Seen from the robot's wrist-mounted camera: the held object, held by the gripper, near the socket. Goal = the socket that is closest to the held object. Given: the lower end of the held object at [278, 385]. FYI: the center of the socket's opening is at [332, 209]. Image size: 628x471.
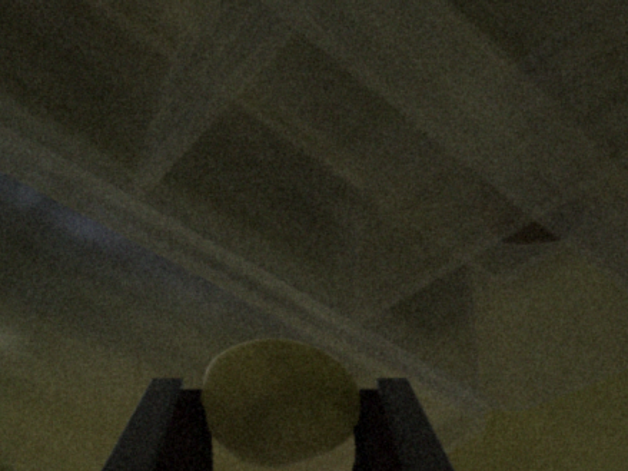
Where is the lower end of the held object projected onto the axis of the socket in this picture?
[324, 346]
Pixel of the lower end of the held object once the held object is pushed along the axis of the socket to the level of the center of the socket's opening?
[291, 254]
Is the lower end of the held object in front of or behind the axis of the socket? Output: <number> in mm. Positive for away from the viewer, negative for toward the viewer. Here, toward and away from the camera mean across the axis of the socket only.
8.3
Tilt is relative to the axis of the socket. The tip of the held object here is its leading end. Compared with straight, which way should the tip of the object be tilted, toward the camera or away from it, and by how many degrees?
Toward the camera, 15°
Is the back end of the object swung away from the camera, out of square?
No
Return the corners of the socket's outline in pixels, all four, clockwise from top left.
[296, 29], [531, 216], [355, 323], [138, 202]
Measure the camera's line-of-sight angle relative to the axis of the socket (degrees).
45 degrees
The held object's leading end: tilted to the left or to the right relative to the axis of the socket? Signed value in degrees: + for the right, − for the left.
-1
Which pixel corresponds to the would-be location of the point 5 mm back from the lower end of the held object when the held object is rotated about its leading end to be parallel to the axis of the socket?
[274, 426]
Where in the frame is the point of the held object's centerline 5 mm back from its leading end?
[276, 419]
